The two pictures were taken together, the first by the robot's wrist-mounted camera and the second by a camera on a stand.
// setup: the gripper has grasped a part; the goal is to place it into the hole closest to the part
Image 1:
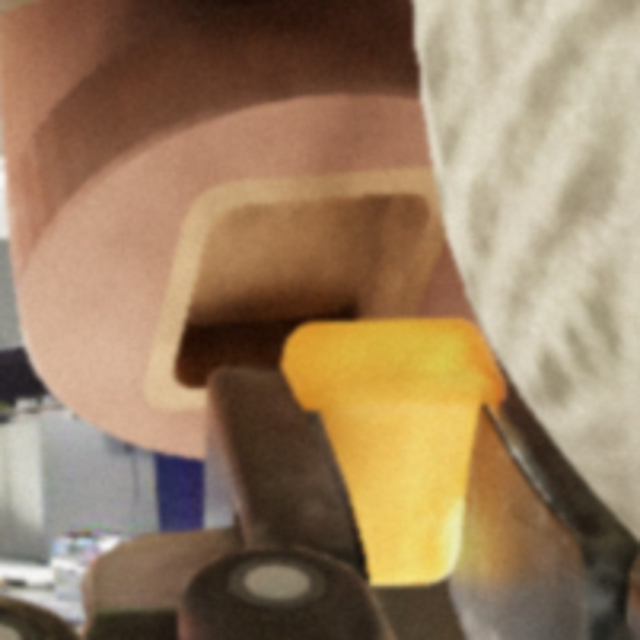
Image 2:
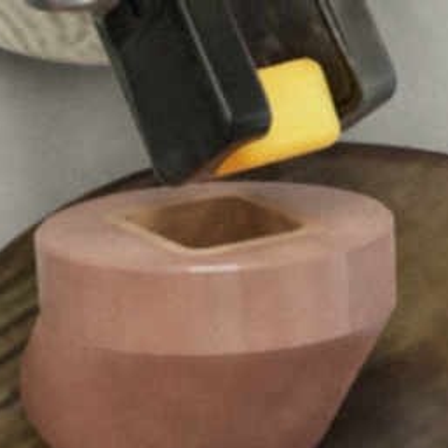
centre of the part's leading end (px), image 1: (363, 410)
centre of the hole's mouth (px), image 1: (297, 294)
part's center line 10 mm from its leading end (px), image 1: (383, 485)
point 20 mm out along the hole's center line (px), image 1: (348, 486)
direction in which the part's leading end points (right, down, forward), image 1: [-0.04, -0.48, 0.88]
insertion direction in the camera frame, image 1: [-0.12, -0.70, 0.71]
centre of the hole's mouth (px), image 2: (213, 221)
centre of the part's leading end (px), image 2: (267, 164)
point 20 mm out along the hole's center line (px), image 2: (206, 72)
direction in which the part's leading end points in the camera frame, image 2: [0.26, 0.96, 0.07]
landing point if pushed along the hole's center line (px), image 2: (269, 224)
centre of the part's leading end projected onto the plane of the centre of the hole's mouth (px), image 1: (342, 338)

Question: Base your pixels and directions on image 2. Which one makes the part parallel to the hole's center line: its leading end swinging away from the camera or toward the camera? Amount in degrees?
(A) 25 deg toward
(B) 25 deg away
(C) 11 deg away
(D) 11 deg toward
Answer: C

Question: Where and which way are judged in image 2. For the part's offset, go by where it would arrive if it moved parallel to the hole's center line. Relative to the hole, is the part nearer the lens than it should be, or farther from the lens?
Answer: Nearer

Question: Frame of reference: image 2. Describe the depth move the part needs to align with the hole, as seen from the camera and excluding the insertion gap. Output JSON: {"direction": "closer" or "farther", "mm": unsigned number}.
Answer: {"direction": "farther", "mm": 3}

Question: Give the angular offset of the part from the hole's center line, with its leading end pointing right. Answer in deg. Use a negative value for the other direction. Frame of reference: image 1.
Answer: 0

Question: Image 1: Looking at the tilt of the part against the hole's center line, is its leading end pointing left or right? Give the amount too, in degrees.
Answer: 0 deg
